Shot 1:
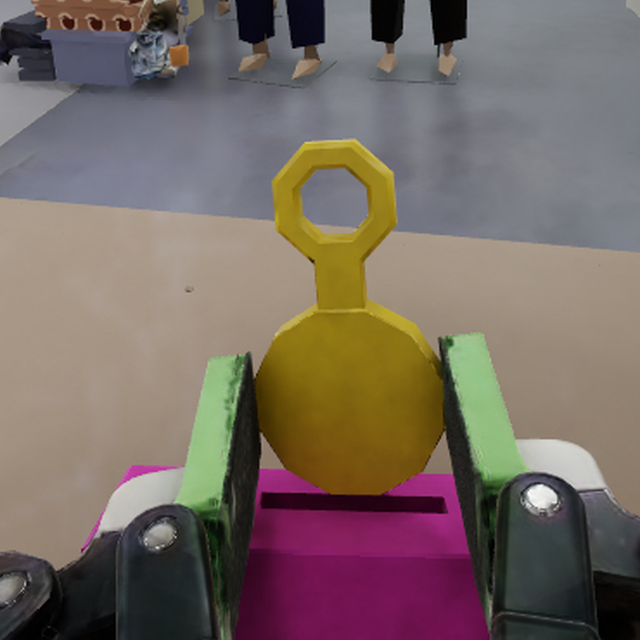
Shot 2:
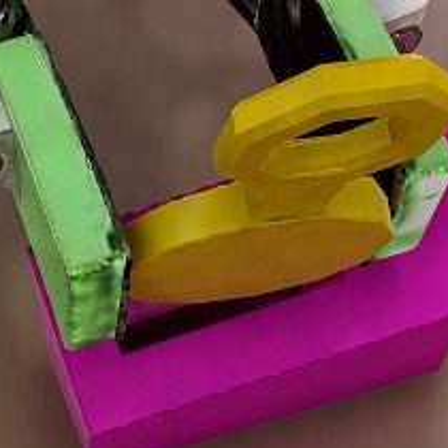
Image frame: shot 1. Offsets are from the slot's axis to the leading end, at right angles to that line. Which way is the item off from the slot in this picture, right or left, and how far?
Right, 1 mm

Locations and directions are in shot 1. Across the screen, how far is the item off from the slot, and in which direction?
1 mm to the right

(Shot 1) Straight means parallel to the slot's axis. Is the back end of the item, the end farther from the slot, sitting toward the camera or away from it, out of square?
Toward the camera

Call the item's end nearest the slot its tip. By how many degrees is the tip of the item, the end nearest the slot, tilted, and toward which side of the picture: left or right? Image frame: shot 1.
7° to the right

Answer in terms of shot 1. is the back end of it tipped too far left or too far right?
left

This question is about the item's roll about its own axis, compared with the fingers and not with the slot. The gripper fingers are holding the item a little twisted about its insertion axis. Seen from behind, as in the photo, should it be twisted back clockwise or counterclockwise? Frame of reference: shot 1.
Counterclockwise

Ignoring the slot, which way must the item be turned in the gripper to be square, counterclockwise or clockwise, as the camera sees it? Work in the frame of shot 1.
It must be turned counterclockwise in the gripper.

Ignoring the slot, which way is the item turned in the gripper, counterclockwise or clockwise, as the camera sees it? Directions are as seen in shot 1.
It's turned clockwise in the gripper.

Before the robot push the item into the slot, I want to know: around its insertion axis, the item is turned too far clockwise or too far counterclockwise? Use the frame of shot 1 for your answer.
Too far clockwise

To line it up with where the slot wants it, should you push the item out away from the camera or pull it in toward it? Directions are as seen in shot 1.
Push out
